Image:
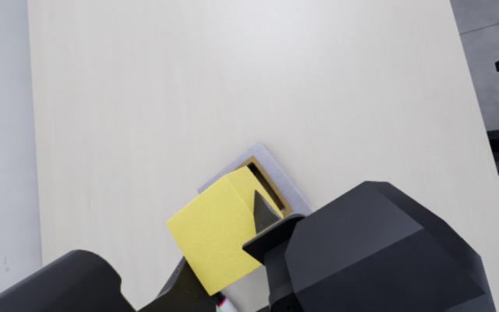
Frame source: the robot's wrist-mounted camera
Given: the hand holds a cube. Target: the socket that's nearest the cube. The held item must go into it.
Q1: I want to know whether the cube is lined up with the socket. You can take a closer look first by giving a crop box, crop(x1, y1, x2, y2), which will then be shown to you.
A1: crop(190, 140, 340, 290)
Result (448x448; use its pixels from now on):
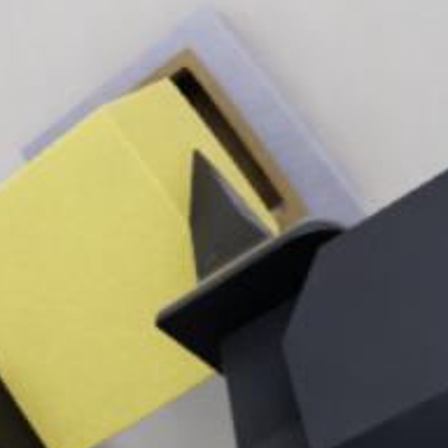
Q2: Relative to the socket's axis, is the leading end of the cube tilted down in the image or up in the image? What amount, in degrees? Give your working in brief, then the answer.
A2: Leading end at [152, 201]
50 mm back along its center line: [97, 275]
If it were straight, that would be at [88, 253]
The difference has a component of 20.7 px down in the image
At about 4.18 px/mm, that's 20.7 / 4.18 = 5.0 mm
Its back end leans asin(5.0 / 50) = 6° that way, so its leading end points up in the image
Answer: Up, 6°
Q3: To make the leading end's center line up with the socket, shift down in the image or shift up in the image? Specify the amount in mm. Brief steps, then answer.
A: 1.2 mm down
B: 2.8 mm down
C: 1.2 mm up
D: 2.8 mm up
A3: Leading end at [152, 201], socket at [168, 183]
Gap along the axis ≈ 14.8 mm
Pushed straight in, it lands at [165, 191]
Its miss has a component of 7.7 px down in the image
Scale that way ≈ 2.75 px/mm
Offset = 7.7 / 2.75 = 2.8 mm
Answer: D
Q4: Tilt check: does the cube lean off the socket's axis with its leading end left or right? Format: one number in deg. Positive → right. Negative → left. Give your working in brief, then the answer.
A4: Leading end at [152, 201]
50 mm back along its center line: [97, 275]
If it were straight, that would be at [88, 253]
The difference has a component of 8.3 px right
At about 3.83 px/mm, that's 8.3 / 3.83 = 2.2 mm
Its back end leans asin(2.2 / 50) = 3° that way, so its leading end points left
Answer: -3
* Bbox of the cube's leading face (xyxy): [35, 74, 283, 321]
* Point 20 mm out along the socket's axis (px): [151, 197]
